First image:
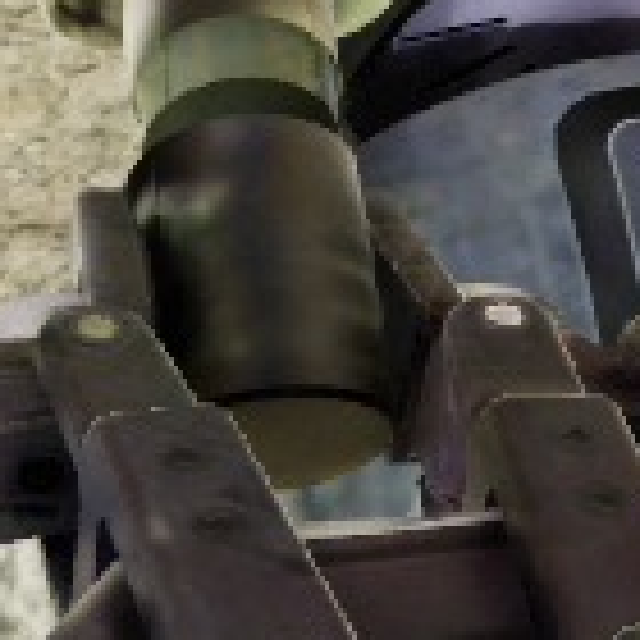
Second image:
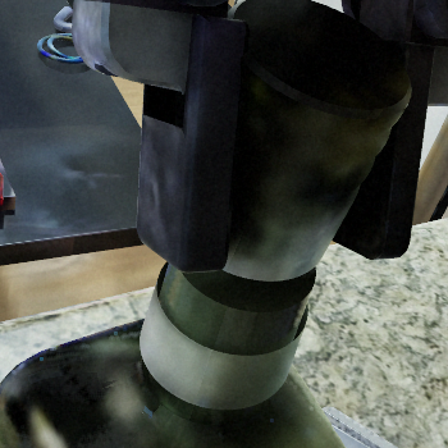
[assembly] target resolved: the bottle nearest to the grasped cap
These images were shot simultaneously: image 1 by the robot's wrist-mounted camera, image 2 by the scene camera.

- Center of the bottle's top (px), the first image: (241, 147)
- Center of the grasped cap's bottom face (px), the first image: (240, 186)
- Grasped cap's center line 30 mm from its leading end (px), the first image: (263, 393)
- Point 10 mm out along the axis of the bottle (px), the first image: (246, 204)
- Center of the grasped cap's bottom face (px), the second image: (249, 216)
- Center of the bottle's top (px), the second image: (247, 258)
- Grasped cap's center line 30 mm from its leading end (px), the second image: (306, 86)
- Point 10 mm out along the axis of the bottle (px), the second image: (260, 219)
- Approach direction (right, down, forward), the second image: [-0.31, 0.73, 0.61]
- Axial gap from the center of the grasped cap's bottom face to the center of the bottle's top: 8.8 mm
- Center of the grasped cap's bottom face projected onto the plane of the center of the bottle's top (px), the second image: (238, 250)
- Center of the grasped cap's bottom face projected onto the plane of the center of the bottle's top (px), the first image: (236, 136)

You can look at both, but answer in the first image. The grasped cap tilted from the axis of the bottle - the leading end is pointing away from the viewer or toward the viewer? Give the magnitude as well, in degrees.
Toward, 5°

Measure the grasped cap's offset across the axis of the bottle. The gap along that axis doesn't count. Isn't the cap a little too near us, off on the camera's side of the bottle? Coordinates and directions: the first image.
Yes

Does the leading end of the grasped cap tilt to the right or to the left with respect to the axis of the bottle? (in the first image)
Left

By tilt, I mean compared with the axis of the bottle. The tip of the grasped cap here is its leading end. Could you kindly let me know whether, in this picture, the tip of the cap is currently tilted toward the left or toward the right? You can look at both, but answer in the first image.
The tip is tilted toward the left.

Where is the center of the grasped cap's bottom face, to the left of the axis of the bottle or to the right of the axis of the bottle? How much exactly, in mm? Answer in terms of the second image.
Left, 2.0 mm

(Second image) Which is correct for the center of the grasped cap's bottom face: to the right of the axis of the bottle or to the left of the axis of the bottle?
Left
